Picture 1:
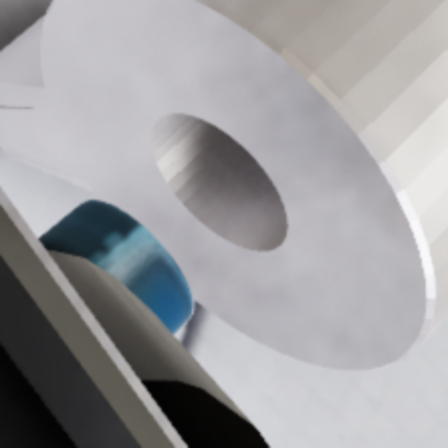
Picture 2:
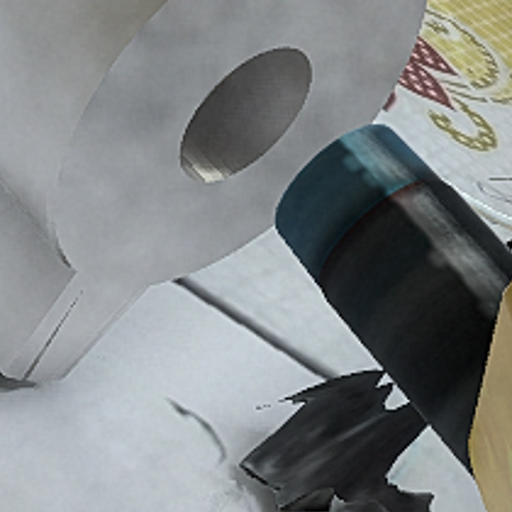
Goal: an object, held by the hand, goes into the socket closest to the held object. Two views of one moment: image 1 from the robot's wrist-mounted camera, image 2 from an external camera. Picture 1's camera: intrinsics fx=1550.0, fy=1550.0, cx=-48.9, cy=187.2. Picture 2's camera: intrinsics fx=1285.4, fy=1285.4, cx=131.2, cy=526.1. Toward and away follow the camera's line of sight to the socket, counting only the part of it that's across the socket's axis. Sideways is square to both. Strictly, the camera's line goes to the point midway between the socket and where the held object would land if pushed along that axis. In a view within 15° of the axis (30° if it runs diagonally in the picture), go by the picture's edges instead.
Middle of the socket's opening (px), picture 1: (217, 183)
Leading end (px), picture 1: (135, 260)
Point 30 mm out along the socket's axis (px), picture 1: (5, 383)
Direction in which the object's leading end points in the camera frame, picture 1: [0.72, -0.61, 0.33]
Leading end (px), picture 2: (334, 181)
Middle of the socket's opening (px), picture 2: (246, 117)
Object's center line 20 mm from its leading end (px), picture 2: (460, 328)
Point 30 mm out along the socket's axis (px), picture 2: (429, 317)
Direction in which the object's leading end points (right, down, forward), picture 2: [-0.55, -0.78, 0.31]
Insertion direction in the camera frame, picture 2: [-0.56, -0.76, 0.34]
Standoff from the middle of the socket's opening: 14 mm
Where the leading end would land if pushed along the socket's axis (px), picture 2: (252, 93)
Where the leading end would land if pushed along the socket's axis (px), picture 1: (229, 172)
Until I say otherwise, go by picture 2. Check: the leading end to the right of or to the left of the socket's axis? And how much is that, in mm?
Right, 2 mm
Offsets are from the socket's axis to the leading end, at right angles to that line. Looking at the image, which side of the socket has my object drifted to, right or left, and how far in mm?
Right, 2 mm
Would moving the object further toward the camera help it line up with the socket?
No
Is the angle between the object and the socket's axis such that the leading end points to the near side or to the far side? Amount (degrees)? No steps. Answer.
Near side, 1°
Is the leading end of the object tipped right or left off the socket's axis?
Right
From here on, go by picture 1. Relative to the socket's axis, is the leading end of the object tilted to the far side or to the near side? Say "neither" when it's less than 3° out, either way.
neither
